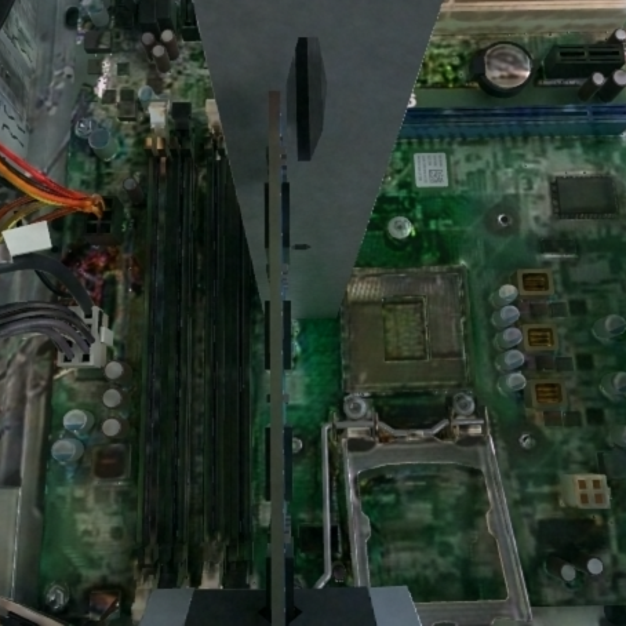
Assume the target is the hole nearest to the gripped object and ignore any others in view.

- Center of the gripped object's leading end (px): [277, 140]
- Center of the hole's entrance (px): [305, 110]
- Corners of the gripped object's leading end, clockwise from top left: [268, 90], [280, 90], [283, 175], [275, 175]
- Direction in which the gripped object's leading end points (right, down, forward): [-0.01, -0.98, 0.18]
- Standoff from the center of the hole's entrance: 1 mm
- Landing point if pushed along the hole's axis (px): [277, 132]
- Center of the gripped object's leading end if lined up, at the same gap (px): [305, 118]
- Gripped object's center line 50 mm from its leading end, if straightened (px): [281, 529]
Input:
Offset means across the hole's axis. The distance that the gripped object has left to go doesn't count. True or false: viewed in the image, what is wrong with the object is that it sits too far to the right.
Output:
False
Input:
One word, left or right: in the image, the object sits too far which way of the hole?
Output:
left
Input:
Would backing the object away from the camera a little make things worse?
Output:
Yes
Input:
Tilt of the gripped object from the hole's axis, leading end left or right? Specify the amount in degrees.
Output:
0 degrees
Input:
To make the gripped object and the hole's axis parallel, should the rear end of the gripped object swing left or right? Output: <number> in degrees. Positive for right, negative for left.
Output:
0
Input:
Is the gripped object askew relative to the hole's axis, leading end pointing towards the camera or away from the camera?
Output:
Towards
